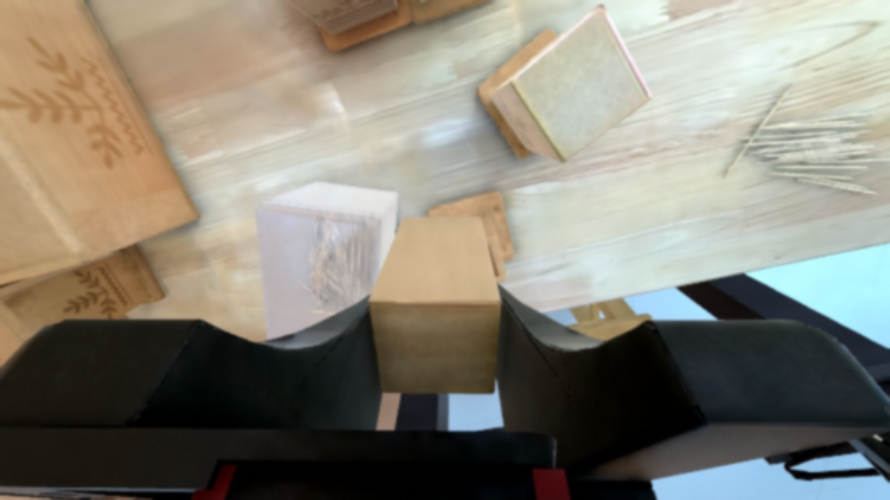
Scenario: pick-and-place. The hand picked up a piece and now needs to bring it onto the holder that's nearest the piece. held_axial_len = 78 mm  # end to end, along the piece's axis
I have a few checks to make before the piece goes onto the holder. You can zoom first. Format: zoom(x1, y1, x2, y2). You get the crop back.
zoom(340, 140, 570, 370)
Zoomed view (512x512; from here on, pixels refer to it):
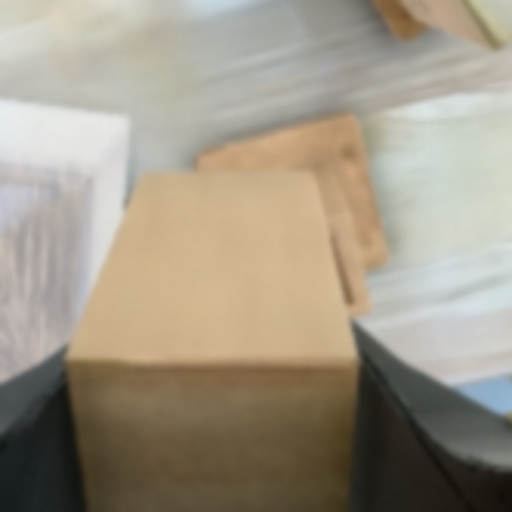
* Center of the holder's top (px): [304, 278]
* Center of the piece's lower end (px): [228, 250]
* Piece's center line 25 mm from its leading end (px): [225, 300]
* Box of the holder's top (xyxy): [232, 210, 374, 341]
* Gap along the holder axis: 7.7 mm
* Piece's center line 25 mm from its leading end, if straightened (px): [225, 294]
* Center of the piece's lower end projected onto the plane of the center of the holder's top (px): [229, 239]

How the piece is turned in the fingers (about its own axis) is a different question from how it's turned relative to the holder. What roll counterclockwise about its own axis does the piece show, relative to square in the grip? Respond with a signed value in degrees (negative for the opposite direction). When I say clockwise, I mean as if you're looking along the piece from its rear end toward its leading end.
1

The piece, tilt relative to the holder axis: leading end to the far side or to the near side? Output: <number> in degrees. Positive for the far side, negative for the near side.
-3

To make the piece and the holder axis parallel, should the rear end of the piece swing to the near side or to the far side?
Near side

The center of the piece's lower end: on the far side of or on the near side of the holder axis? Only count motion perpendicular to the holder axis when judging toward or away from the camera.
Near side

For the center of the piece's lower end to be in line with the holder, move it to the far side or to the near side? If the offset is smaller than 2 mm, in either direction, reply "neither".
Far side

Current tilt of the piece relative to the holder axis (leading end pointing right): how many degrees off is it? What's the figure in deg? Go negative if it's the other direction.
0

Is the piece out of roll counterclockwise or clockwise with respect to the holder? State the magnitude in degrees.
15° clockwise

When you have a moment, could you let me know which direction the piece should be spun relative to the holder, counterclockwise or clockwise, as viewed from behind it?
Counterclockwise
